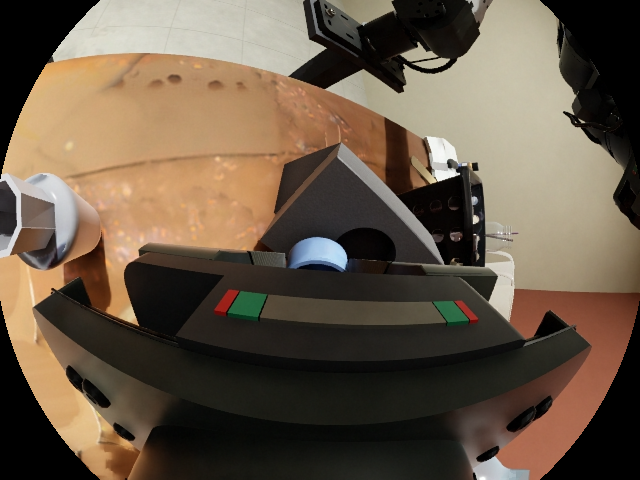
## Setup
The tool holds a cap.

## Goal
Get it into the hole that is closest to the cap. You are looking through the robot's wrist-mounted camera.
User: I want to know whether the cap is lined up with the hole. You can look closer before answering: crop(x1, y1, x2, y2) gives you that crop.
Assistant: crop(240, 140, 460, 360)
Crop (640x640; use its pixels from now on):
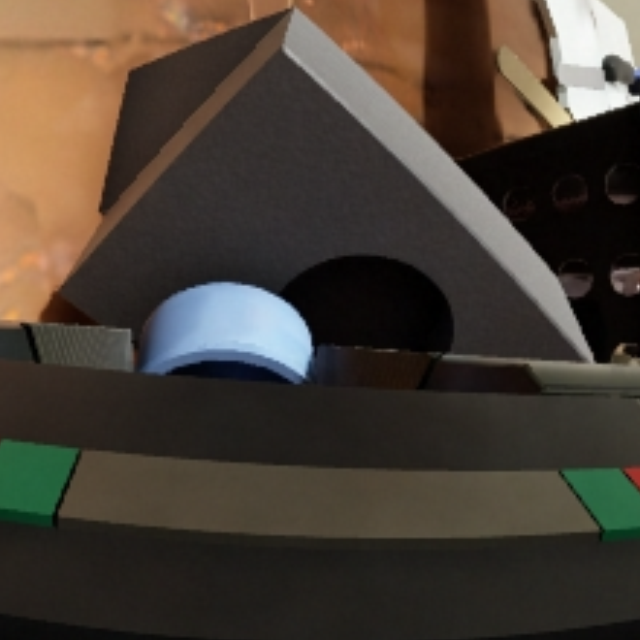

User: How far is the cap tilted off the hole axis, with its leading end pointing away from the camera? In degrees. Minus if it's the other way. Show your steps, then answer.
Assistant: Leading end at [225, 347]
10 mm back along its center line: [224, 384]
If it were straight, that would be at [217, 383]
The difference has a component of 0.9 px away from the camera
At about 4.14 px/mm, that's 0.9 / 4.14 = 0.2 mm
Its back end leans asin(0.2 / 10) = 1° that way, so its leading end points toward the camera
So: -1

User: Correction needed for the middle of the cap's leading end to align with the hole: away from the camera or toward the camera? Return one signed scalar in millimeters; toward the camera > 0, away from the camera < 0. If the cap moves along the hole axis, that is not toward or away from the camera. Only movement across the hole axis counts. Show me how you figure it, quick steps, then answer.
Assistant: Leading end at [225, 347], hole at [360, 336]
Gap along the axis ≈ 2.4 mm
Pushed straight in, it lands at [227, 339]
Its miss has a component of 15.9 px away from the camera
Scale that way ≈ 4.16 px/mm
Offset = 15.9 / 4.16 = 3.8 mm
So: +3.8

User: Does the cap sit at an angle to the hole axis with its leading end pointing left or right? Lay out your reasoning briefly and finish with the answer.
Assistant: Leading end at [225, 347]
10 mm back along its center line: [224, 384]
If it were straight, that would be at [217, 383]
The difference has a component of 6.7 px right
At about 5.66 px/mm, that's 6.7 / 5.66 = 1.2 mm
Its back end leans asin(1.2 / 10) = 7° that way, so its leading end points left
So: left
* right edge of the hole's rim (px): [452, 345]
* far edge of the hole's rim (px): [347, 404]
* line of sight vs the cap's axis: 41°
